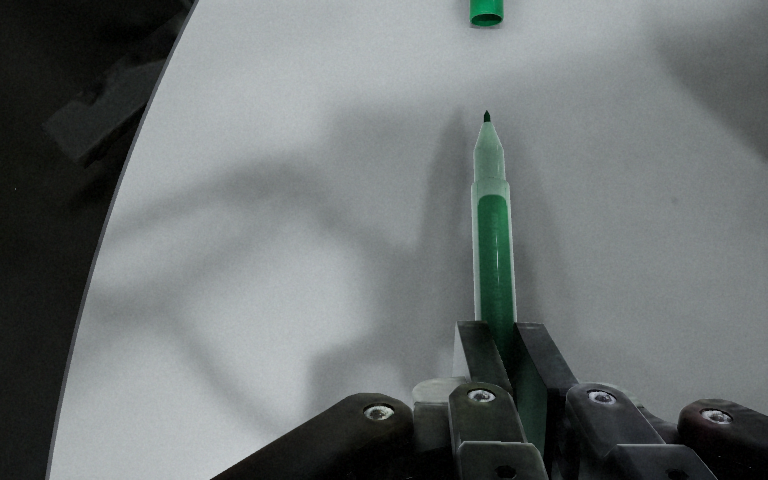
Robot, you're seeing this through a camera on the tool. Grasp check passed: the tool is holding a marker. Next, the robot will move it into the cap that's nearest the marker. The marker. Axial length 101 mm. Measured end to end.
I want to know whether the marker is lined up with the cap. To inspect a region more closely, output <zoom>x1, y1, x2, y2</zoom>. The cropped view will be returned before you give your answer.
<zoom>360, 0, 620, 260</zoom>
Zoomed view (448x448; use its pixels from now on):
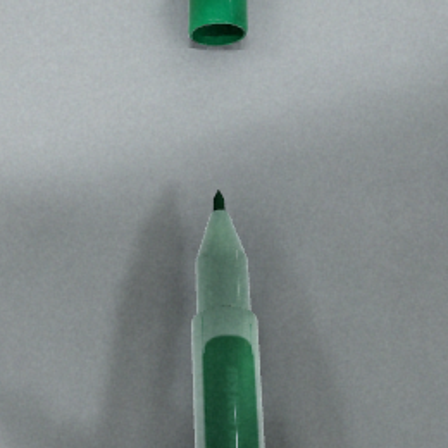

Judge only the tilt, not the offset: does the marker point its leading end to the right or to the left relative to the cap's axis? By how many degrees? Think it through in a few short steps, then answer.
Leading end at (218,188)
30 mm back along its center line: (225,350)
If it were straight, that would be at (218,367)
The difference has a component of 6.7 px to the right
At about 6.34 px/mm, that's 6.7 / 6.34 = 1.1 mm
Its back end leans asin(1.1 / 30) = 2° that way, so its leading end points to the left
Final answer: 2° left

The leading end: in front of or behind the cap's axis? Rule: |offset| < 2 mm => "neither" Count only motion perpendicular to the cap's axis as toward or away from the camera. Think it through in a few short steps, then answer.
Leading end at (218,188), cap at (217,34)
Gap along the axis ≈ 29.7 mm
Pushed straight in, it lands at (217,17)
Its miss has a component of 17.5 px toward the viewer
Scale that way ≈ 2.46 px/mm
Offset = 17.5 / 2.46 = 7.1 mm
Final answer: in front

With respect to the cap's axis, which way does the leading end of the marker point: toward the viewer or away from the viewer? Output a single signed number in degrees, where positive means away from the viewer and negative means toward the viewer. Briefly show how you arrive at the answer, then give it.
If it were straight, the marker would be seen about 74° from end-on
It's seen about 56° from end-on
Its back end leans 74 - 56 = 18° toward the viewer, so its leading end points away from the viewer
Final answer: 18
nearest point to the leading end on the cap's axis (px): (218,200)
